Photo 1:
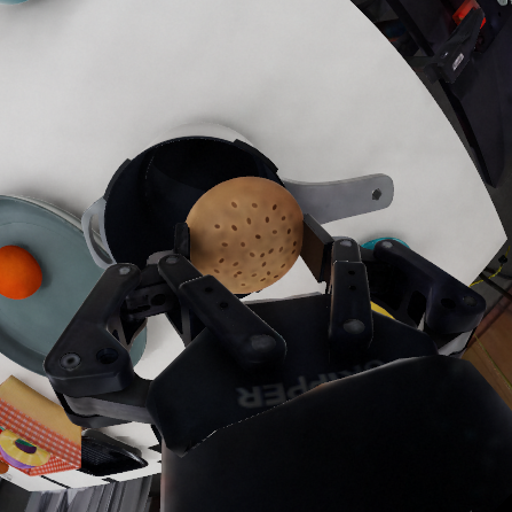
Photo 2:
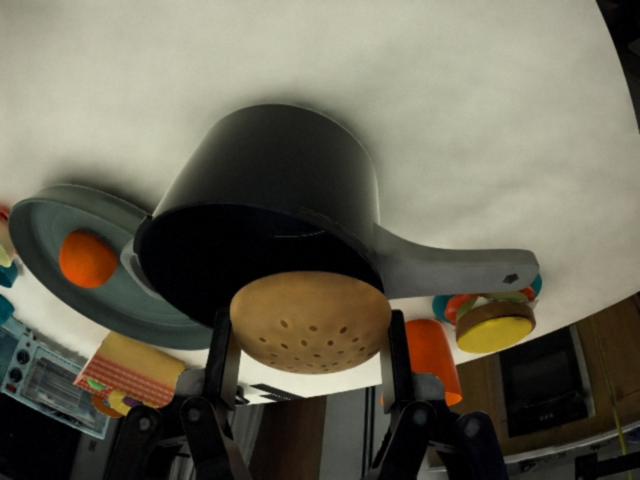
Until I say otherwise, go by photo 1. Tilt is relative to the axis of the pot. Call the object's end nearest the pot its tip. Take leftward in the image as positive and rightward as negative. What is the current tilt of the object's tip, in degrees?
4°

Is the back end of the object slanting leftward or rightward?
It slants rightward.

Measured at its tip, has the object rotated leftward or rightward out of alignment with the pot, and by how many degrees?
Leftward, 4°

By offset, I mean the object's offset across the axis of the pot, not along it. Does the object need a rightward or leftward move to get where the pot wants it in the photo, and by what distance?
Leftward, 26 mm

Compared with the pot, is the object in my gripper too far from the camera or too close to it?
It's too close to the camera.

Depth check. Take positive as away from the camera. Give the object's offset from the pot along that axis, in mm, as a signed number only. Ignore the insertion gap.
-2

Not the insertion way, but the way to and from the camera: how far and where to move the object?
2 mm farther from the camera
